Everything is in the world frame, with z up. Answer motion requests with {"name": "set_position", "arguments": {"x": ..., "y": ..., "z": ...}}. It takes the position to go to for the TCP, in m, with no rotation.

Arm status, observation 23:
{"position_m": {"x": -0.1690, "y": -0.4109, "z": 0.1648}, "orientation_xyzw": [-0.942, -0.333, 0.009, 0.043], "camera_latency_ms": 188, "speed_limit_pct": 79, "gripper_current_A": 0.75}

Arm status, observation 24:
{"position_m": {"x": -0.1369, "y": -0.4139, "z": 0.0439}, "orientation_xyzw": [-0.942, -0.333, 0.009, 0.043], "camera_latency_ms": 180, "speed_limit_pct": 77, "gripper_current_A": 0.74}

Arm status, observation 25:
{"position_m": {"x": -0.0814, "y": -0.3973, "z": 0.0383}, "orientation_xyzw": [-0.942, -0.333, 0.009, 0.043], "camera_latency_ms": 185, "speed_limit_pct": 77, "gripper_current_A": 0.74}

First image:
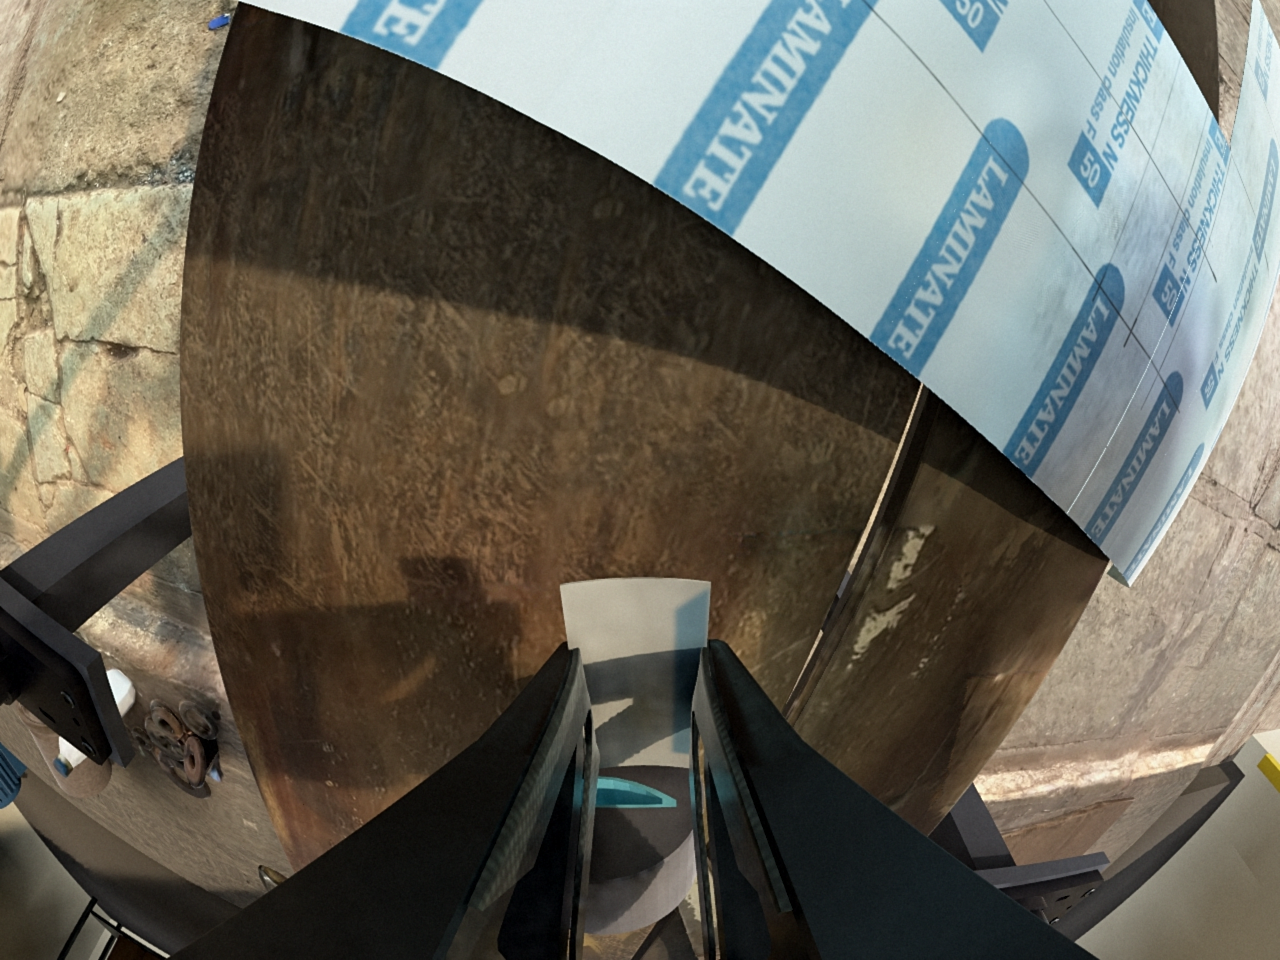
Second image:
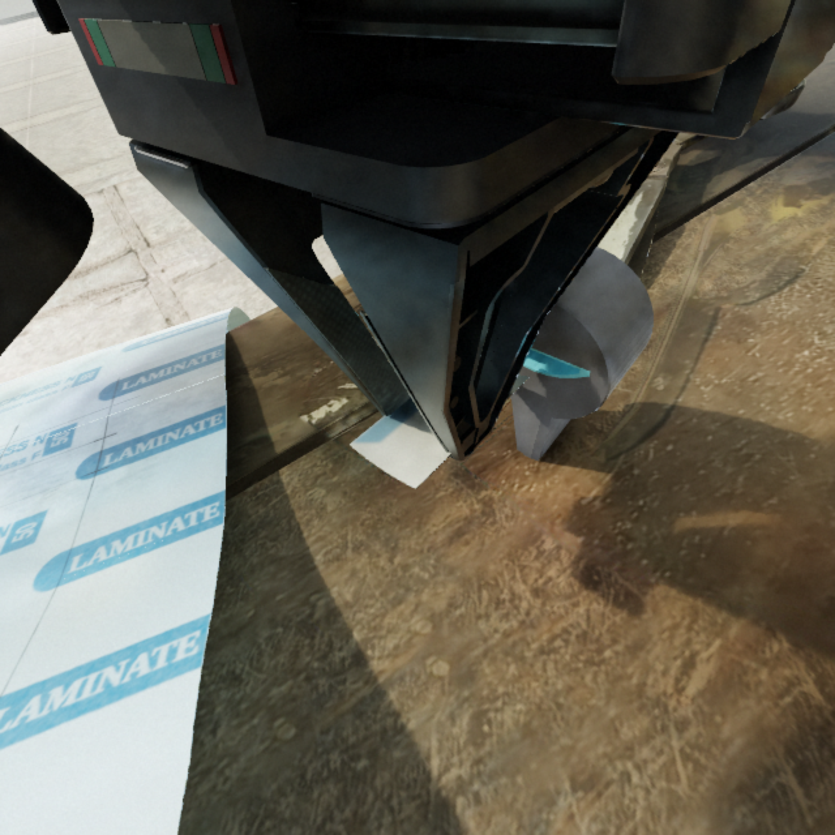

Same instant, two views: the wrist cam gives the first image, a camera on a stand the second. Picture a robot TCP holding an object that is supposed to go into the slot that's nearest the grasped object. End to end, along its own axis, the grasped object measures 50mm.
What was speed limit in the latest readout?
77%
